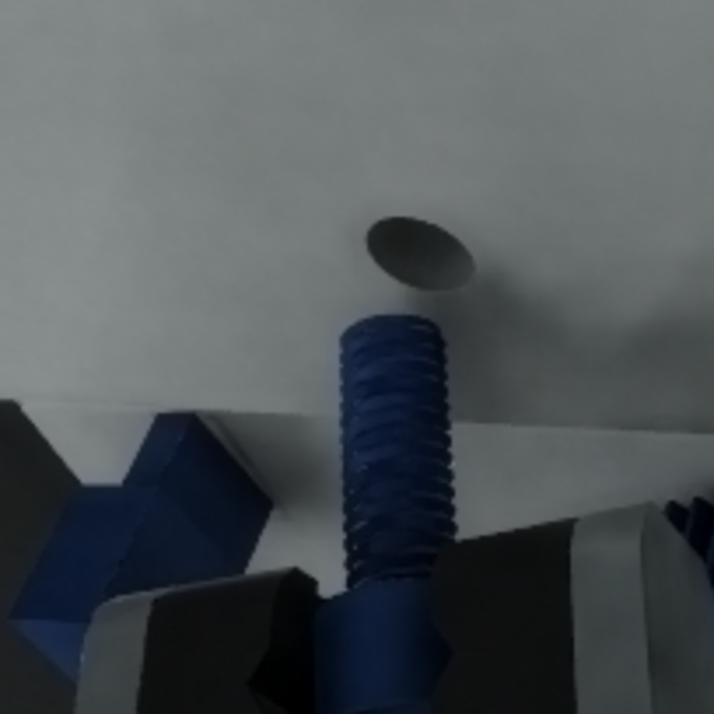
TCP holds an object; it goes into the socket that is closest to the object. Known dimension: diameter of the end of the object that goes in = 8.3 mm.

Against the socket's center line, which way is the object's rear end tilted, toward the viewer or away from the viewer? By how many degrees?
3° away
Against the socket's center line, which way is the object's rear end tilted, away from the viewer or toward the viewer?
Away
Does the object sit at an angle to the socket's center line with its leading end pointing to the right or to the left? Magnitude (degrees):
23° left
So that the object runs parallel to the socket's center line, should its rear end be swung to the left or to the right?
Left
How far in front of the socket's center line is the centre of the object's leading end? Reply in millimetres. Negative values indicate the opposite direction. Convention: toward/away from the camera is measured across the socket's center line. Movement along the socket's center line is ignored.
-1.6
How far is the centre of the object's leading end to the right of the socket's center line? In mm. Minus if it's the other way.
0.4
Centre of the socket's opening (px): (419, 256)
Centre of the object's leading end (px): (392, 337)
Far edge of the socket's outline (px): (407, 286)
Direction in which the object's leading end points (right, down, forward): [-0.08, -0.78, 0.63]
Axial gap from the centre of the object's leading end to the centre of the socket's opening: 6.7 mm
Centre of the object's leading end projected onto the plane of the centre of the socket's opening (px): (420, 269)
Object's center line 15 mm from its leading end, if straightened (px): (322, 507)
